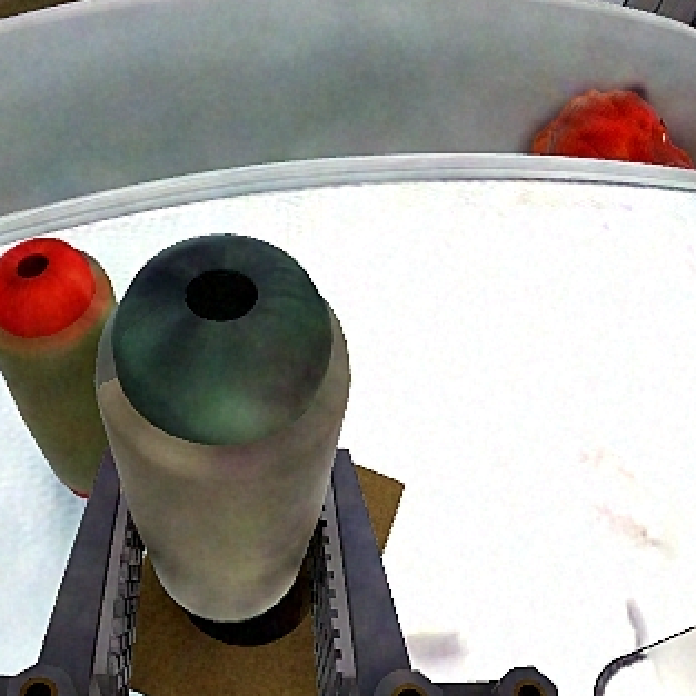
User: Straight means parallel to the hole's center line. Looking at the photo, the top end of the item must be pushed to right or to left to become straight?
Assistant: right

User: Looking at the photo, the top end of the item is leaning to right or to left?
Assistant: left

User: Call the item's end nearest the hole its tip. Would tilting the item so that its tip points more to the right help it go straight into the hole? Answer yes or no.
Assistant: no

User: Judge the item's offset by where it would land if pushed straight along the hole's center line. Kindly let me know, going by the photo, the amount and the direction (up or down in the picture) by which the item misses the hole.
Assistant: Up, 3.8 mm

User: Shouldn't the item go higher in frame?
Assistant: No

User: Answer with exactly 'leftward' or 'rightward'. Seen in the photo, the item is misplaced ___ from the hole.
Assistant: leftward

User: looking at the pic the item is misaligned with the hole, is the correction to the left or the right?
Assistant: to the right

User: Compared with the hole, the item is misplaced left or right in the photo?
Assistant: Left
